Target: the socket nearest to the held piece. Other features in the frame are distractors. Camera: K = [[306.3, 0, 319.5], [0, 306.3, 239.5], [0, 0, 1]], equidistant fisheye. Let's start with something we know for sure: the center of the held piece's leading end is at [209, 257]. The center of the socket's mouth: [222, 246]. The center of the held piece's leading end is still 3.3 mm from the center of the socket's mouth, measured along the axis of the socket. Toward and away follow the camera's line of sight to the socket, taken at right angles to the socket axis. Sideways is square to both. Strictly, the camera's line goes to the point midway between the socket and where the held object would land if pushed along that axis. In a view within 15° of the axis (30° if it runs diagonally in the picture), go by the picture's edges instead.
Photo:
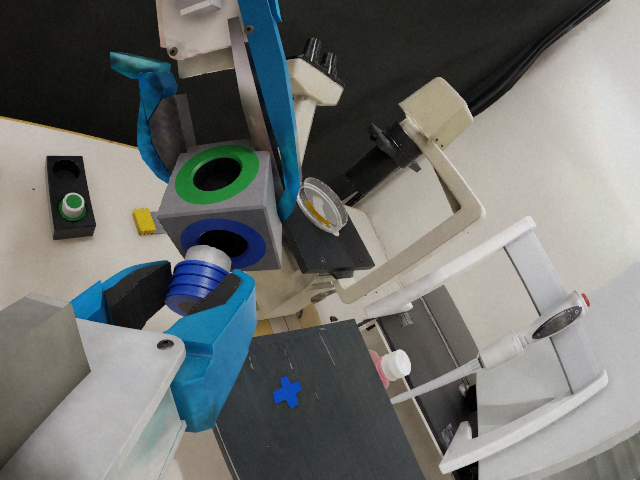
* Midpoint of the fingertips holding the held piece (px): [203, 287]
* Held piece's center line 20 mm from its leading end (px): [202, 283]
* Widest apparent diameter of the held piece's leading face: 46 px
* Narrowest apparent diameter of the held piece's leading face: 24 px
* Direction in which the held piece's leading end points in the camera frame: [0.02, -0.80, 0.60]
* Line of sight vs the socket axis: 56.0°
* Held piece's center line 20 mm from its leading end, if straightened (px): [205, 283]
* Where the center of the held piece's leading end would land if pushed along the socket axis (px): [209, 253]
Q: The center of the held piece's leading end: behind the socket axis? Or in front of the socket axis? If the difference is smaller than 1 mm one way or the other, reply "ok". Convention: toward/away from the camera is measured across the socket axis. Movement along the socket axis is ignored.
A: Behind
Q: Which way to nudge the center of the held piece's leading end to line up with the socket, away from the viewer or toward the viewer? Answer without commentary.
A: Toward
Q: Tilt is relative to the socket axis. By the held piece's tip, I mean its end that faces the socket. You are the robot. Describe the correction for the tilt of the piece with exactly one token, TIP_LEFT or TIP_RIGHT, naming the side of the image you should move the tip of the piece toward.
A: TIP_LEFT
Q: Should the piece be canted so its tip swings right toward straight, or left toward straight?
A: Left
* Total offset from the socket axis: 14.0 mm
